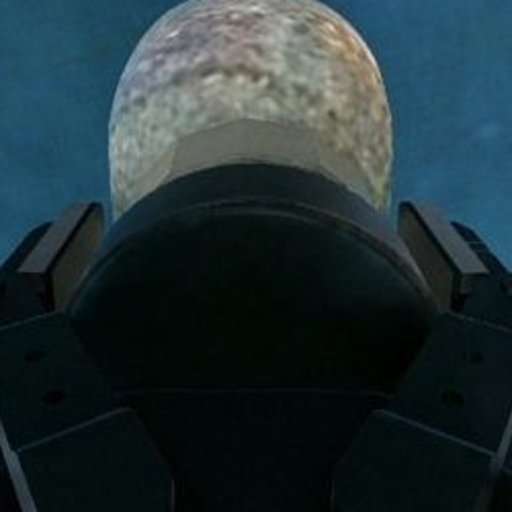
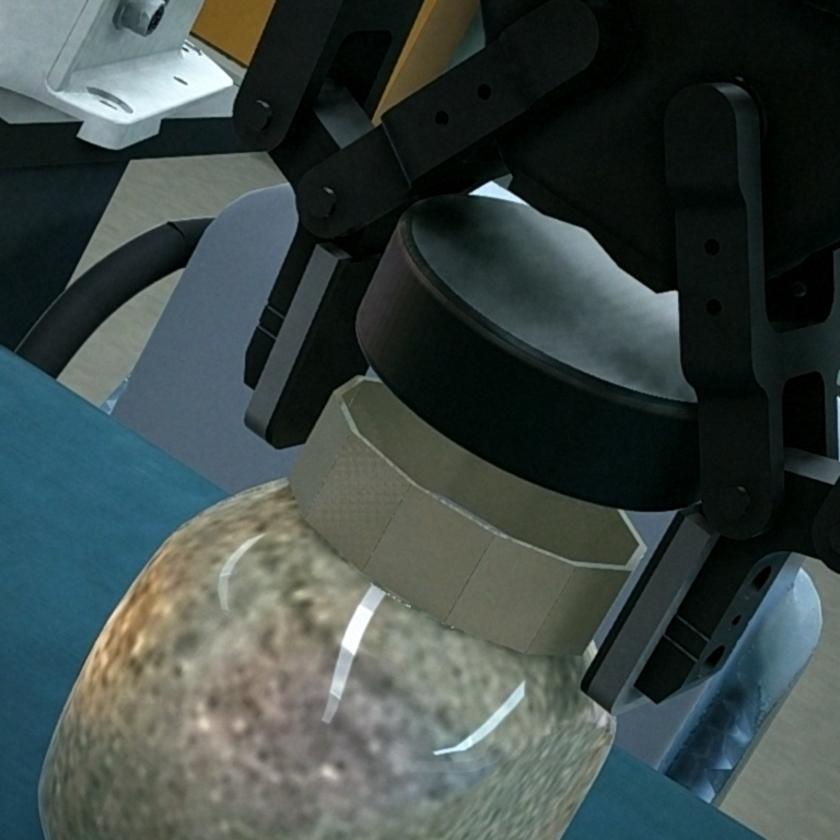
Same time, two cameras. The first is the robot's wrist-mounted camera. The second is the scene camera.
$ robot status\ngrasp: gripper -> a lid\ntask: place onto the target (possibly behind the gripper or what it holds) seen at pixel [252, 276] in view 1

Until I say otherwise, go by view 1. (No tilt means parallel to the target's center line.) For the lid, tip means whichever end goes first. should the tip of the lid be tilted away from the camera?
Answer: no
